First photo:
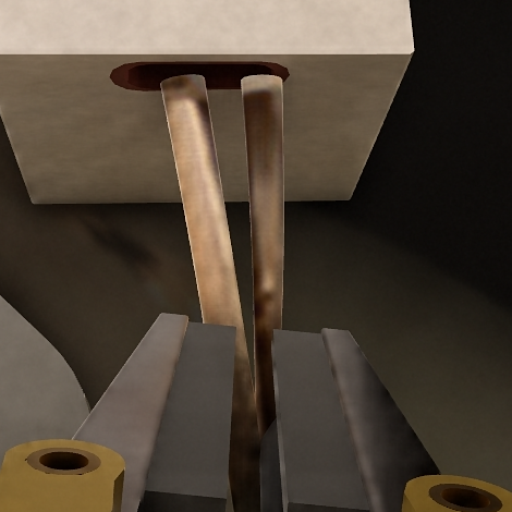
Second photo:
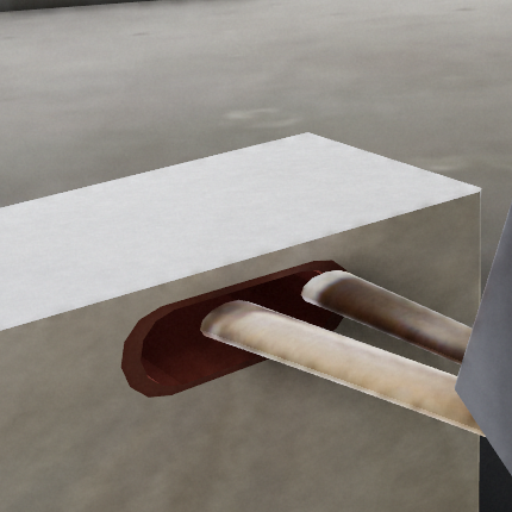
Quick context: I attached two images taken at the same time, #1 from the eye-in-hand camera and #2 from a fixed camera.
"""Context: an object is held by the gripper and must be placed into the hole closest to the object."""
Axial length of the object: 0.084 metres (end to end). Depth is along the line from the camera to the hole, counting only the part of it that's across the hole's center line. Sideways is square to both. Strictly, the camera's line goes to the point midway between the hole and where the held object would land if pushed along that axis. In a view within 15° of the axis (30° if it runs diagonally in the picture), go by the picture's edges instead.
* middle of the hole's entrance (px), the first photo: (199, 76)
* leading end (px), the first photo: (221, 76)
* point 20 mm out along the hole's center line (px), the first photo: (202, 177)
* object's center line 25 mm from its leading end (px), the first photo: (234, 203)
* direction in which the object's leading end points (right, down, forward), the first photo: [-0.10, -0.91, 0.40]
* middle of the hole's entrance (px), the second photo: (241, 327)
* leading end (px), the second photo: (273, 301)
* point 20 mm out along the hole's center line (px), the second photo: (338, 383)
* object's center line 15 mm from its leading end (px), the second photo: (353, 333)
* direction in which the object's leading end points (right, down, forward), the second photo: [-0.56, -0.28, 0.78]
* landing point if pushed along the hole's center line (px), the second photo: (266, 297)
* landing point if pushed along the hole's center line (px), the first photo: (220, 69)

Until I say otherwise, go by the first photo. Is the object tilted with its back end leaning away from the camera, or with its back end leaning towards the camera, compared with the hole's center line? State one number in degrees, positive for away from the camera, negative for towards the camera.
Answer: -2

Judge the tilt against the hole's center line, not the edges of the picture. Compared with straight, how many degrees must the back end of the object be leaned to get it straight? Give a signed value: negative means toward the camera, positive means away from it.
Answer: +2°

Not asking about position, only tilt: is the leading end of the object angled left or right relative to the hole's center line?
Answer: left

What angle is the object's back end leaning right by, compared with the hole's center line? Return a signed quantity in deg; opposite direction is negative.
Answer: 4

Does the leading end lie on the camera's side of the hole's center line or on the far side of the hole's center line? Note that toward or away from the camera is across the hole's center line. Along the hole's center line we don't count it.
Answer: camera's side

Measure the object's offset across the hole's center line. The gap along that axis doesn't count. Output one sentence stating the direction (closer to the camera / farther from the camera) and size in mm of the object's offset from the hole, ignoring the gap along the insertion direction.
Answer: The object is 3 mm closer to the camera.
